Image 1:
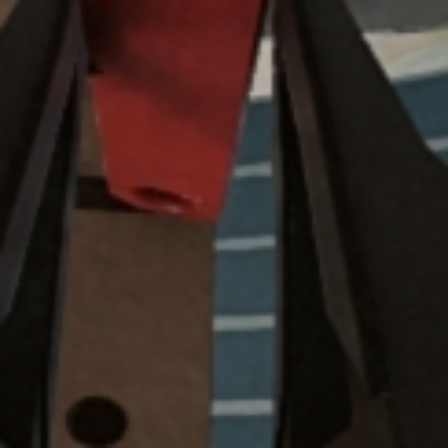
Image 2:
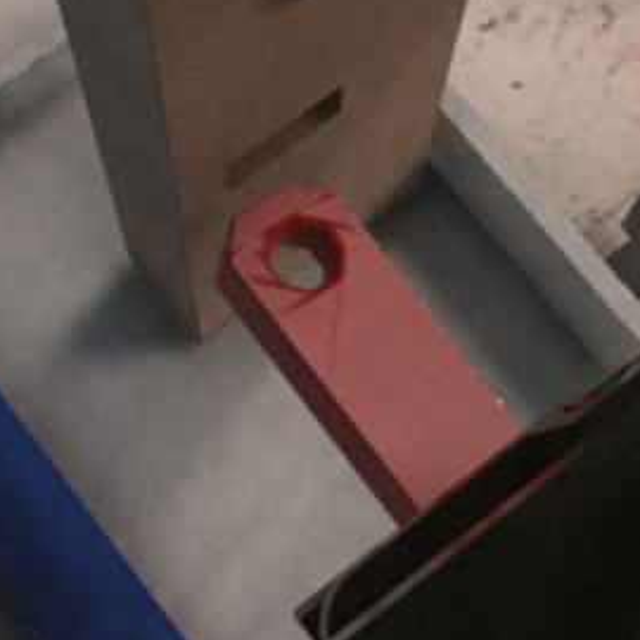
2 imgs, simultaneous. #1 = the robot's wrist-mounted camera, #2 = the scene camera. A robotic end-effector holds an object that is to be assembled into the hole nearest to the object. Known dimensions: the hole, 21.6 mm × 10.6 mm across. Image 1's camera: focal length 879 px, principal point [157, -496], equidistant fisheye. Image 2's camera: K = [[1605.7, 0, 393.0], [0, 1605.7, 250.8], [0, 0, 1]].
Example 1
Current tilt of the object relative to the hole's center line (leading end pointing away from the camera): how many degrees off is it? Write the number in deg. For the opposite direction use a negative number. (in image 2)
-2
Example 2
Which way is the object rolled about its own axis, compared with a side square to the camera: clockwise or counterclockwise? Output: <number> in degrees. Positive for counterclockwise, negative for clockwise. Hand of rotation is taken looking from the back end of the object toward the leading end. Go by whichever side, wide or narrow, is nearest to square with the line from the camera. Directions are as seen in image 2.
-26
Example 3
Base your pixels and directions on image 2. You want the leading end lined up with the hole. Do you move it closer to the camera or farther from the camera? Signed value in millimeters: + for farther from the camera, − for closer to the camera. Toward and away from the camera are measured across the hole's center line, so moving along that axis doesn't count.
5.0
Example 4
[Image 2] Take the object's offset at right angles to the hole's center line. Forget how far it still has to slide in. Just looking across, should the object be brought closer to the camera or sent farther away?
farther away
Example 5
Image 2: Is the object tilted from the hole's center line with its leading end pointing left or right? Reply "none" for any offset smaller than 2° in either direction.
none
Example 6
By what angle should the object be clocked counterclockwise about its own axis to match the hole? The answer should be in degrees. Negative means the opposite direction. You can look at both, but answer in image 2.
15
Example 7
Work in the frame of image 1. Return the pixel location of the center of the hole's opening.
[114, 187]
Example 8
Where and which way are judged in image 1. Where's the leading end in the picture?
[170, 193]
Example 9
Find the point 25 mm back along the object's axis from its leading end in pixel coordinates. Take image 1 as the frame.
[171, 150]
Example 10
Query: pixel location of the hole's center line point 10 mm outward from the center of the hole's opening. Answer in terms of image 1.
[110, 173]
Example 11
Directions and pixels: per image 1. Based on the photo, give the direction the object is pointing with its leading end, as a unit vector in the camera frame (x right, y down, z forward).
[0.00, 0.88, 0.47]
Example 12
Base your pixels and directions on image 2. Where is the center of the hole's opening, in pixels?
[284, 139]
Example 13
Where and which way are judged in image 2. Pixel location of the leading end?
[255, 212]
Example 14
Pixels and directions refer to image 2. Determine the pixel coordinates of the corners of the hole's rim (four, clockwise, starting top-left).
[224, 168], [343, 83], [340, 111], [226, 194]
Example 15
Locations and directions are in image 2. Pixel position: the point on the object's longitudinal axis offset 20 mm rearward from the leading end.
[340, 322]
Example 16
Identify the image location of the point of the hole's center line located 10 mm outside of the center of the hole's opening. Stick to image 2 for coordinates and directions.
[326, 190]
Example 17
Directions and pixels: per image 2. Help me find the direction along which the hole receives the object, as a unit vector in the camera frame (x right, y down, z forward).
[-0.63, -0.76, 0.19]
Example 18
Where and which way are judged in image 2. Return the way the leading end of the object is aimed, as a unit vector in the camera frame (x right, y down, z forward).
[-0.61, -0.78, 0.16]
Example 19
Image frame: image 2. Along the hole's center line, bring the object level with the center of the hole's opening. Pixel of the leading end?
[225, 175]
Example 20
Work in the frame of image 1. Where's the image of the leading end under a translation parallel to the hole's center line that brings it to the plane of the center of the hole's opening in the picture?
[171, 201]
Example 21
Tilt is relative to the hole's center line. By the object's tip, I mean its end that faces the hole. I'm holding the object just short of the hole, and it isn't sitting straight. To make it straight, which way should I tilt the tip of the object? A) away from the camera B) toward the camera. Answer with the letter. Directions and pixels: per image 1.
A
